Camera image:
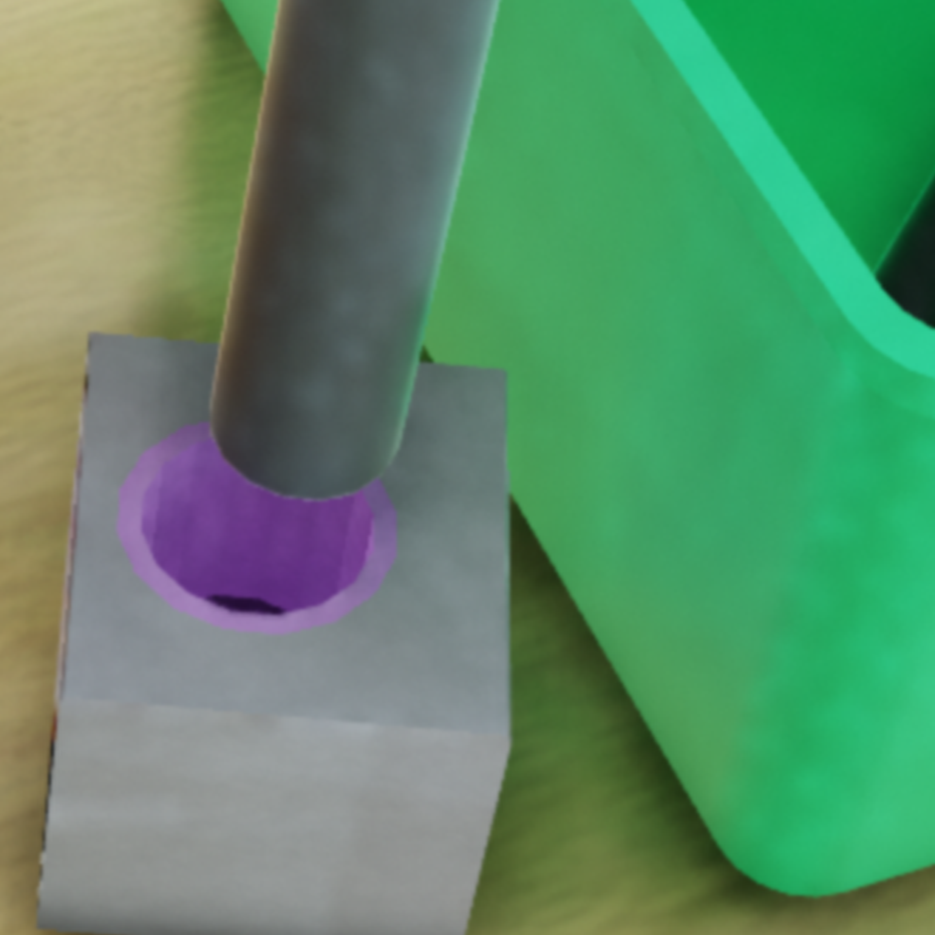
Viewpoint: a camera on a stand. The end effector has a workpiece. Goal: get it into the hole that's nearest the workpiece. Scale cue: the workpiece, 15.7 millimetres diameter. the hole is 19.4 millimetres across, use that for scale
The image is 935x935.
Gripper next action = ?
Move the workpiece 2.5 mm left and 2.9 mm to the near side. Then guide it straight in.
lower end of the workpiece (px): (302, 437)
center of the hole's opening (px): (257, 522)
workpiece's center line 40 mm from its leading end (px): (370, 86)
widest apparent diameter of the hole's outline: 233 px
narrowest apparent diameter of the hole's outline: 177 px
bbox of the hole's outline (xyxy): [141, 433, 373, 615]
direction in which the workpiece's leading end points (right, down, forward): [-0.10, 0.65, 0.75]
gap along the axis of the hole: 8.2 mm
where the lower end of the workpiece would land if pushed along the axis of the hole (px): (291, 501)
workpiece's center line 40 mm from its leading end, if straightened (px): (359, 89)
